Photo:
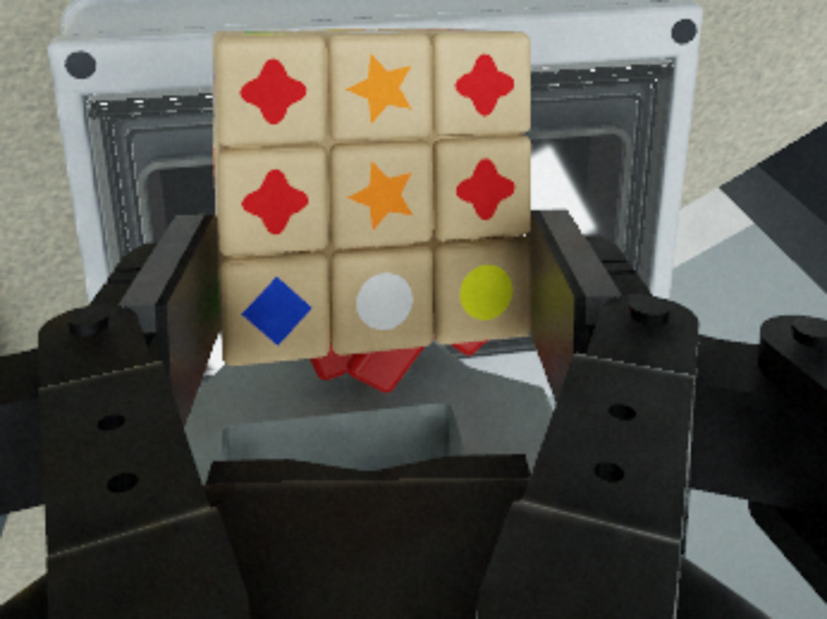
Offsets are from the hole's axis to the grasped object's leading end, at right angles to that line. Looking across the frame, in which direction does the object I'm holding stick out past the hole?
To the right.

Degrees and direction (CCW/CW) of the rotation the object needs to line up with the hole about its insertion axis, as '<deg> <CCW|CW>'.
5 CW

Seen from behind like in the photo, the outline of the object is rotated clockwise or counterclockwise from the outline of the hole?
counterclockwise

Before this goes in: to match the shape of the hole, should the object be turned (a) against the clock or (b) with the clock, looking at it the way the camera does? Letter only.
b

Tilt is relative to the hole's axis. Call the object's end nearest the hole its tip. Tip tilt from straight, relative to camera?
18° toward the camera.

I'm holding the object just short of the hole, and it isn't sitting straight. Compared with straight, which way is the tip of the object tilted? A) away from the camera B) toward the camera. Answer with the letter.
B

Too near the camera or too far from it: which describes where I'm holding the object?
Too far from it.

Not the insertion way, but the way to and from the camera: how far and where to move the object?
6.4 mm closer to the camera
